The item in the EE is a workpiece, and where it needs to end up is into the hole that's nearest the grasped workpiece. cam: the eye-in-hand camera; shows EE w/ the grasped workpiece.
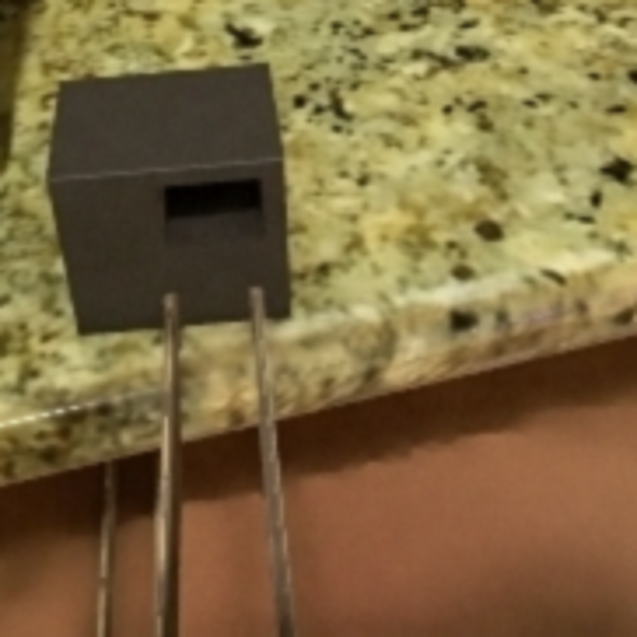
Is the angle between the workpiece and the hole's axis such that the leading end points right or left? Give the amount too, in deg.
1 degree right
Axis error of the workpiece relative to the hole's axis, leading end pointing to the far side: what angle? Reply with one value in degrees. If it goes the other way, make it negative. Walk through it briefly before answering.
Leading end at (215, 317)
50 mm back along its center line: (220, 467)
If it were straight, that would be at (227, 507)
The difference has a component of 33.3 px to the near side
At about 2.81 px/mm, that's 33.3 / 2.81 = 11.9 mm
Its back end leans asin(11.9 / 50) = 14° that way, so its leading end points to the far side
Answer: 14
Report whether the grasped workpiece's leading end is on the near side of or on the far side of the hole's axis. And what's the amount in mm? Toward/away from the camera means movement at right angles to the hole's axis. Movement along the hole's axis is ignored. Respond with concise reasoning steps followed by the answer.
Leading end at (215, 317), hole at (212, 212)
Gap along the axis ≈ 31.0 mm
Pushed straight in, it lands at (209, 229)
Its miss has a component of 16.7 px to the far side
Scale that way ≈ 2.59 px/mm
Offset = 16.7 / 2.59 = 6.4 mm
Answer: 6.4 mm to the far side
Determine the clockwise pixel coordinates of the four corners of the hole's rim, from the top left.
(157, 187), (261, 178), (264, 235), (165, 244)
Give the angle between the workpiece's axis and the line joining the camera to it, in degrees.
36
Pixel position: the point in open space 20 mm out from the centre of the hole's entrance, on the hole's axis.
(216, 266)
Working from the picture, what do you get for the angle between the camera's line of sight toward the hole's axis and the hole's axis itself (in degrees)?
44
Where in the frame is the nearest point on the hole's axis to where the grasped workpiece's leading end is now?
(218, 300)
